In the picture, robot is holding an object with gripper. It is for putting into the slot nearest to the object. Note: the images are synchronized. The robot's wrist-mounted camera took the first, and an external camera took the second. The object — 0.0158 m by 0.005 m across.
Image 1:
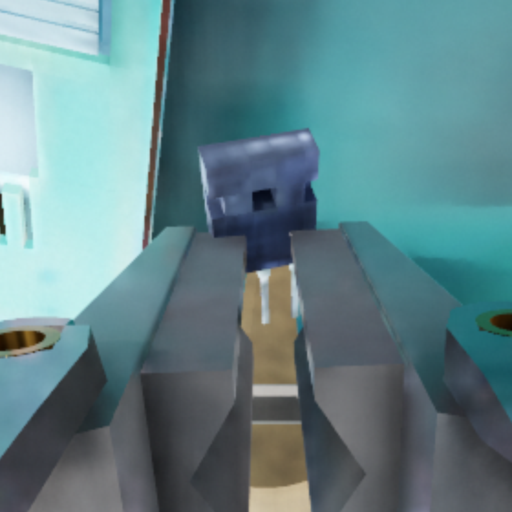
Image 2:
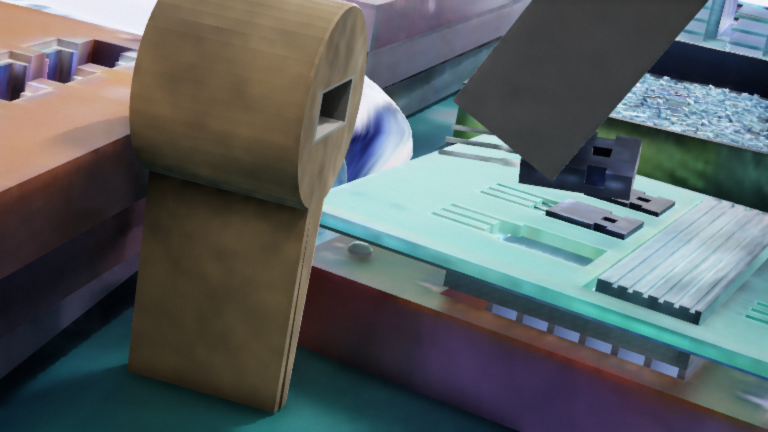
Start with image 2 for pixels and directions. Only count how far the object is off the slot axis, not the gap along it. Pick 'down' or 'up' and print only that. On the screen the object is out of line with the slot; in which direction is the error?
down
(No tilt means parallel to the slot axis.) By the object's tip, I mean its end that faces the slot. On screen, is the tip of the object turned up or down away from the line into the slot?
down
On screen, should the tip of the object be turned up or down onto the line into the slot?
up
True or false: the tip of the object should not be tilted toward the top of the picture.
False
